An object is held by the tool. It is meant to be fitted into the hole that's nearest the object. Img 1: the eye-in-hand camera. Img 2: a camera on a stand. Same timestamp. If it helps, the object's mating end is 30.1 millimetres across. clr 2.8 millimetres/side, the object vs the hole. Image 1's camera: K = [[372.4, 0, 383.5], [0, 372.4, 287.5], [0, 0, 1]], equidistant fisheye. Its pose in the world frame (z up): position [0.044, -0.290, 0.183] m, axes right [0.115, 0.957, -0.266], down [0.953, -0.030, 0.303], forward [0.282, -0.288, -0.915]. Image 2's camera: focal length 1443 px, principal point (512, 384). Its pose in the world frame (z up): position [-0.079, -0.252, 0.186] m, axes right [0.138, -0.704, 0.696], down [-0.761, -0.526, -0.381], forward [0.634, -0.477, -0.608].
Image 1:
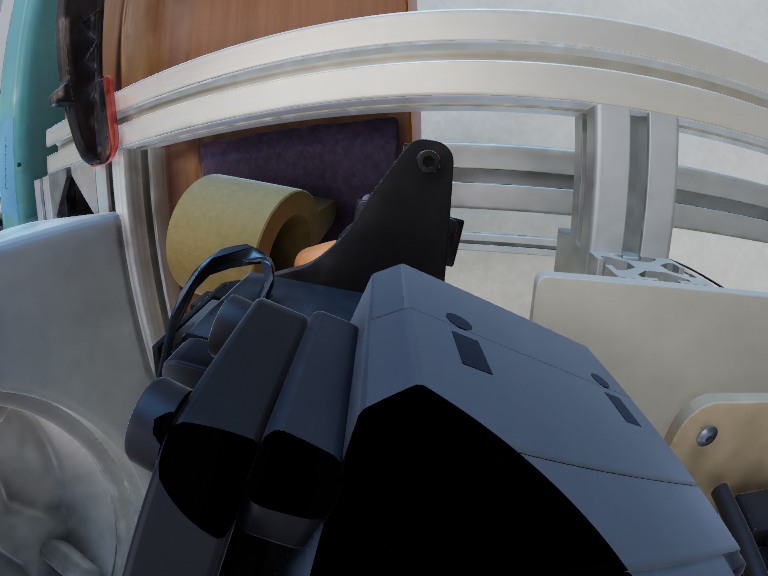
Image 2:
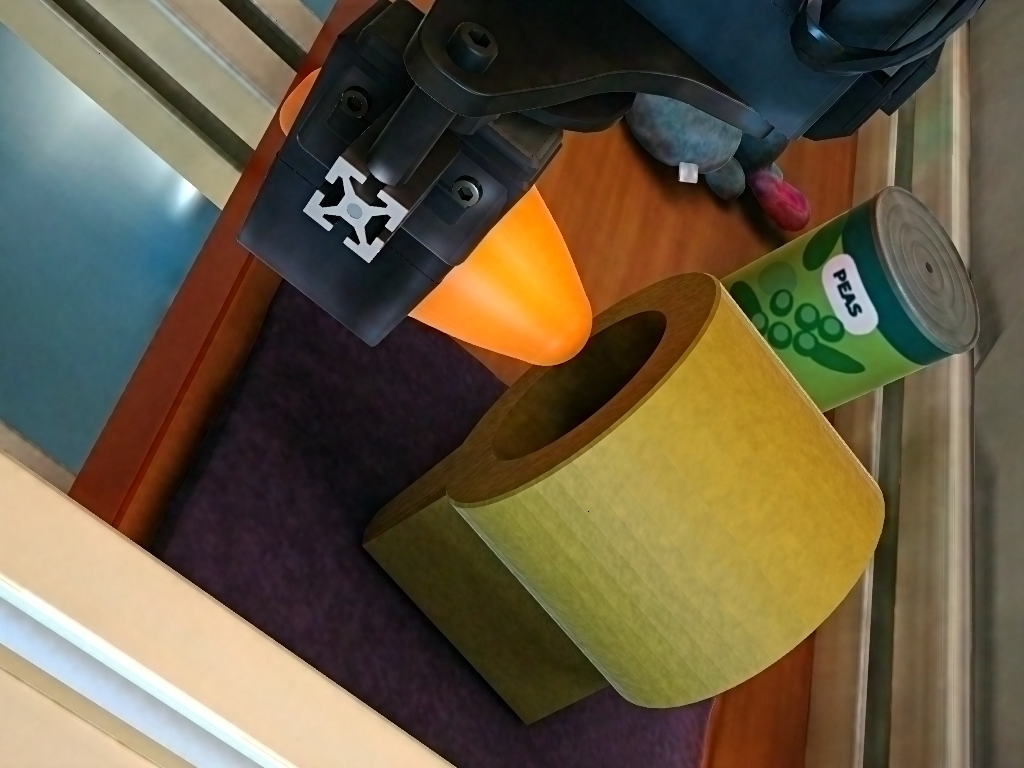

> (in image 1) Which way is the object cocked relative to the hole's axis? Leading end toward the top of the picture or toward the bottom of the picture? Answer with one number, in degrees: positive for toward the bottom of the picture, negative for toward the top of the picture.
6
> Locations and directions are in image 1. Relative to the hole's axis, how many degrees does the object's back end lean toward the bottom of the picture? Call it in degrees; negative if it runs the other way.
-6
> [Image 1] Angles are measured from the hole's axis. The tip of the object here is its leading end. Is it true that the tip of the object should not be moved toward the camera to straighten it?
Yes
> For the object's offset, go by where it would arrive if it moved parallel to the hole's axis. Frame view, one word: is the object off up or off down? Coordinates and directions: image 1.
down
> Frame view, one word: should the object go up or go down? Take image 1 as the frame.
up
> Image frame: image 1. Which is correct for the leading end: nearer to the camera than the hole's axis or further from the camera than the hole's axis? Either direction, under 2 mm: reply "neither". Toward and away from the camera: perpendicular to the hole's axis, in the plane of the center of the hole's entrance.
nearer
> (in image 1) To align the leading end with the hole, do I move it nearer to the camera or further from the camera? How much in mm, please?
4.1 mm further
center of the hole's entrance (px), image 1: (290, 256)
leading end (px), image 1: (295, 262)
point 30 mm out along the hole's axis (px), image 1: (357, 275)
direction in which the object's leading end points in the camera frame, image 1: [-0.98, -0.17, 0.09]
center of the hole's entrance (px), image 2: (577, 383)
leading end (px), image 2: (579, 350)
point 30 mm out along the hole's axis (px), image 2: (458, 242)
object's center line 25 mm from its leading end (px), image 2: (463, 244)
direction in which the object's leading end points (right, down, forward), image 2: [0.73, 0.65, 0.22]
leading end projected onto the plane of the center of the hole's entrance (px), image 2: (597, 372)
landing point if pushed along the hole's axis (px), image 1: (285, 259)
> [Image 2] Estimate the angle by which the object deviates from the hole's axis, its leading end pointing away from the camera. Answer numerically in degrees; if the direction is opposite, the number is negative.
-1
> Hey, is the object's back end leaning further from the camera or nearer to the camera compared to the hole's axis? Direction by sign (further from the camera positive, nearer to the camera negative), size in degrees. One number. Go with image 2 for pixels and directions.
1
